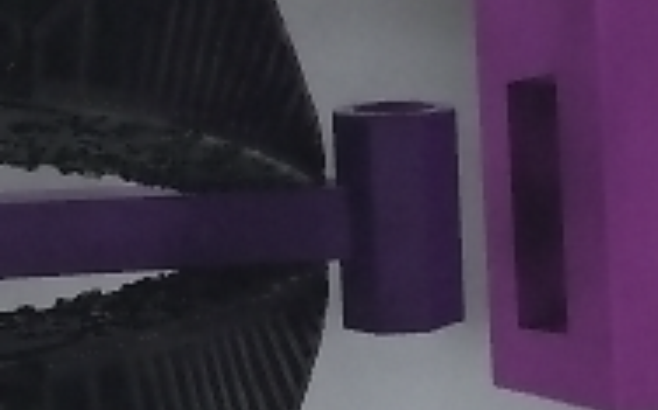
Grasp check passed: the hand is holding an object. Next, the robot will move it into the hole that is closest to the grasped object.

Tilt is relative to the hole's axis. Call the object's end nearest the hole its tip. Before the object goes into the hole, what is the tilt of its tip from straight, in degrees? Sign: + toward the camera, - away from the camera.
+14°

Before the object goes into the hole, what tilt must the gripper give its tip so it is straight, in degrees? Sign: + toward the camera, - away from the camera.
-14°

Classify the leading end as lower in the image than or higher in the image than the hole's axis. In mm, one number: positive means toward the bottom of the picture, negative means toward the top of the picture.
0.4

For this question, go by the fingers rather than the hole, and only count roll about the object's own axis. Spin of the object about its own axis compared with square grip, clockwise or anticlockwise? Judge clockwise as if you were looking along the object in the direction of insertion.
clockwise

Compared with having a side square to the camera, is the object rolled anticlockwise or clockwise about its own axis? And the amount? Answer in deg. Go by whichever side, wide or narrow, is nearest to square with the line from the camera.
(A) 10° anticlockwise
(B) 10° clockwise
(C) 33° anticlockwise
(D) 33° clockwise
B

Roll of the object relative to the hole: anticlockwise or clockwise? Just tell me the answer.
clockwise
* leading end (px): [459, 212]
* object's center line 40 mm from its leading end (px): [72, 231]
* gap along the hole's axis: 8.5 mm
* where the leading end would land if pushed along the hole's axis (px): [533, 208]
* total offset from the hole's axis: 1.2 mm
